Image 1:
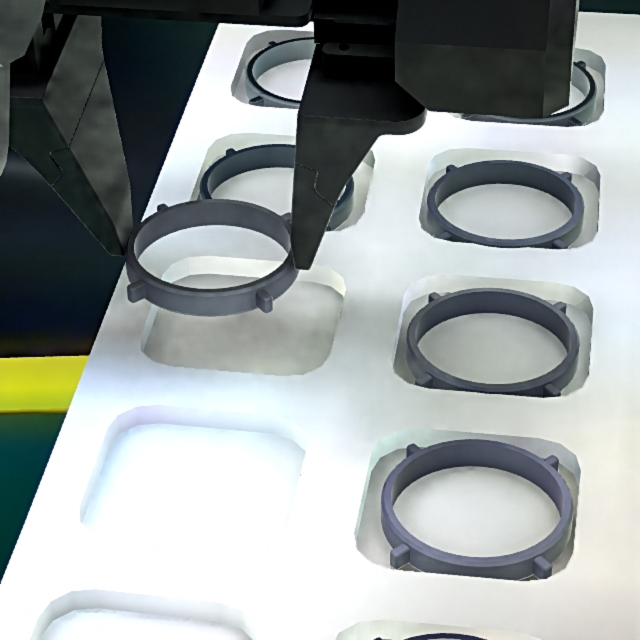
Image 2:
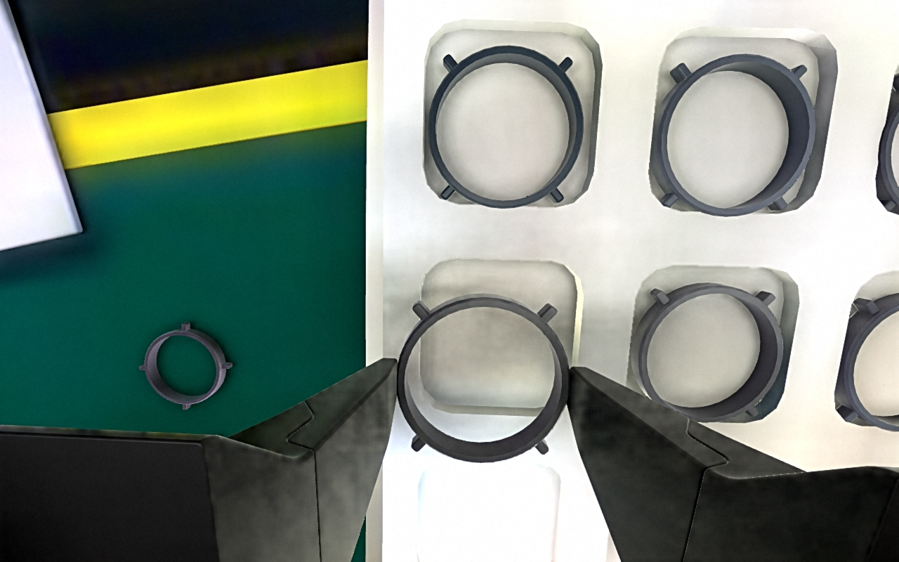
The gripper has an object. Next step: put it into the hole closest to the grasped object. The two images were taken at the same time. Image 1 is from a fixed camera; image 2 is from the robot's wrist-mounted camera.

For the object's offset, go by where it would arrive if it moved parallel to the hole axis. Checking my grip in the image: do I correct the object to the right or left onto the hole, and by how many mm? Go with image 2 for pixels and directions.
Right, 8 mm
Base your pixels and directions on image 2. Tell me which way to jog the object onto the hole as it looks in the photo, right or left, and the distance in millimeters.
Right, 8 millimeters
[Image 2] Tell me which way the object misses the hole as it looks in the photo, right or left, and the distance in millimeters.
Left, 8 millimeters
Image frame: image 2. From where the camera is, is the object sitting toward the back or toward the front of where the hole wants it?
back
